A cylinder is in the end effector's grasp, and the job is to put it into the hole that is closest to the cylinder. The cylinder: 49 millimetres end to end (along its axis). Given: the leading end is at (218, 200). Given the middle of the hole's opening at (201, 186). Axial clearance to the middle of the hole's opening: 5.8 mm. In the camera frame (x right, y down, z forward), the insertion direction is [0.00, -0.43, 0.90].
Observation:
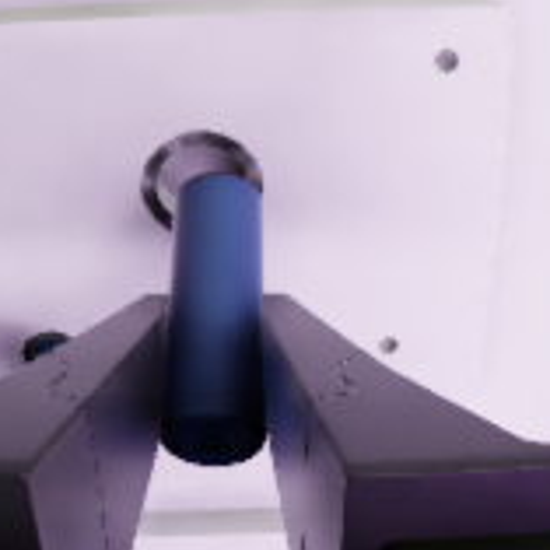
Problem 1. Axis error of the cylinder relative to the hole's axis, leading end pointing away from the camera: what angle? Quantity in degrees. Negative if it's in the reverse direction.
-18.1
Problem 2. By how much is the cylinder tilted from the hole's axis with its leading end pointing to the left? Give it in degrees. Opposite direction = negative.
-1.3
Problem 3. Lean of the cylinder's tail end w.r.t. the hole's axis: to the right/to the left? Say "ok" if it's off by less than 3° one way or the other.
ok
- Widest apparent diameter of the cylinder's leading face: 88 px
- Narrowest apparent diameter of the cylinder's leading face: 59 px
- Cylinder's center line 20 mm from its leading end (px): (216, 289)
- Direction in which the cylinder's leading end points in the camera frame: [0.03, -0.69, 0.72]
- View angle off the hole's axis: 28.2°
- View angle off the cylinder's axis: 47.1°
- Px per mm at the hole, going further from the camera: 4.8
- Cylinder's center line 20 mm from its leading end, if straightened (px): (219, 260)
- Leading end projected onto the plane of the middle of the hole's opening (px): (218, 184)
